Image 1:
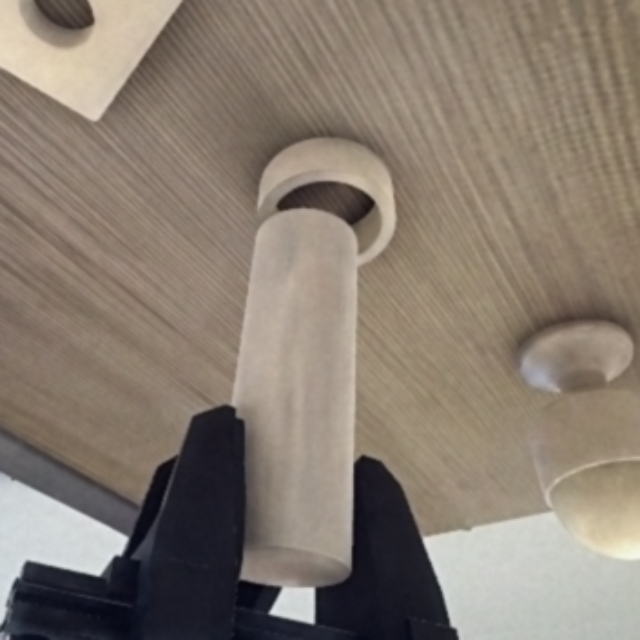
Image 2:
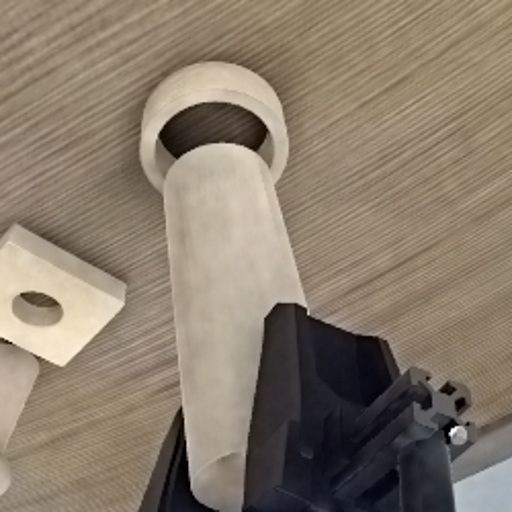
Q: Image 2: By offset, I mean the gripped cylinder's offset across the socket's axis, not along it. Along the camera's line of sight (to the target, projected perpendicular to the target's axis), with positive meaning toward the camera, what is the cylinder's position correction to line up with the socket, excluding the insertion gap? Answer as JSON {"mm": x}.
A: {"mm": 6}
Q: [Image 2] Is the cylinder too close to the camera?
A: No.
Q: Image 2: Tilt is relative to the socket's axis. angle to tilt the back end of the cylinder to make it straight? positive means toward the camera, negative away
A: +3°
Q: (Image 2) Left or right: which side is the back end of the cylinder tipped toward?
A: Right
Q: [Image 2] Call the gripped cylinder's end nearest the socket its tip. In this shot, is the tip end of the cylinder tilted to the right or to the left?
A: It's tilted to the left.
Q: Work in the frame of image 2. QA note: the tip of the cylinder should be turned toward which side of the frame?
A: Right
